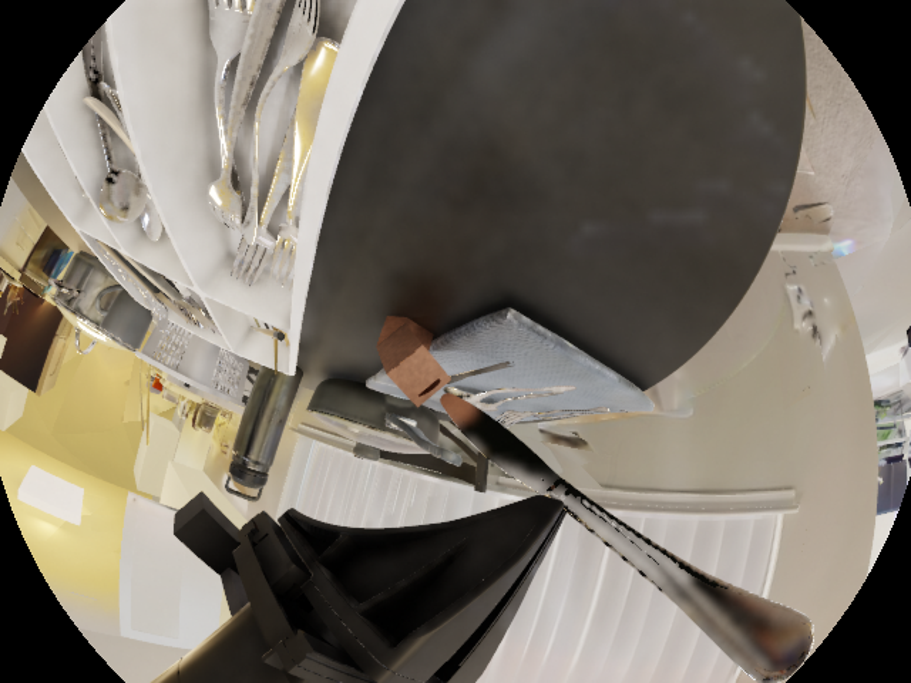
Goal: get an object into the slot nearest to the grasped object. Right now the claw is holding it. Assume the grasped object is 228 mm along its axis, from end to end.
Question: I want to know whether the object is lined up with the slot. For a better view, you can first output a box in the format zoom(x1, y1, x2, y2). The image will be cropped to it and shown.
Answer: zoom(360, 330, 510, 480)
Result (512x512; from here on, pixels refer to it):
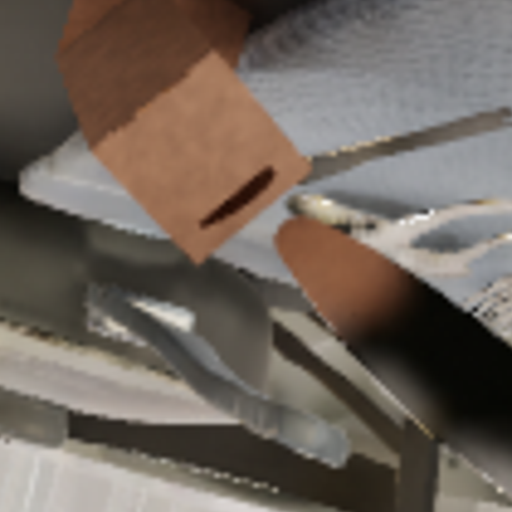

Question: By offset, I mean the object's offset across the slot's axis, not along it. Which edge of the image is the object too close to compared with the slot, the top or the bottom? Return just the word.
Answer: bottom

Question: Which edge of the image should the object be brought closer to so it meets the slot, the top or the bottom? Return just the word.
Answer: top

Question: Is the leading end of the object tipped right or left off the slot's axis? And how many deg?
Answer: 6° left

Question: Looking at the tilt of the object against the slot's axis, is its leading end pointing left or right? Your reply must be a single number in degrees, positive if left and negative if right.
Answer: 6

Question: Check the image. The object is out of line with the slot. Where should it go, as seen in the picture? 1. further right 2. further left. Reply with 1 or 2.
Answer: 2

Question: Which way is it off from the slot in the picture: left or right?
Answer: Right

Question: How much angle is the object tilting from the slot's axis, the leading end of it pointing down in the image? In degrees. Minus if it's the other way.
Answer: 4

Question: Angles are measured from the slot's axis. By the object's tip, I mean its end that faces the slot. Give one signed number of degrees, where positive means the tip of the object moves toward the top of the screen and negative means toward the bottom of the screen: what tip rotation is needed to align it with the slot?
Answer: 4
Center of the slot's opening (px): (239, 200)
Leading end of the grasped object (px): (282, 224)
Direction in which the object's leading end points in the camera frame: [-0.43, -0.20, 0.88]
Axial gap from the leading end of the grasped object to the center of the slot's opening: 8 mm
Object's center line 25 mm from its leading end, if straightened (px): (325, 284)
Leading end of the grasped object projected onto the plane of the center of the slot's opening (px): (270, 207)
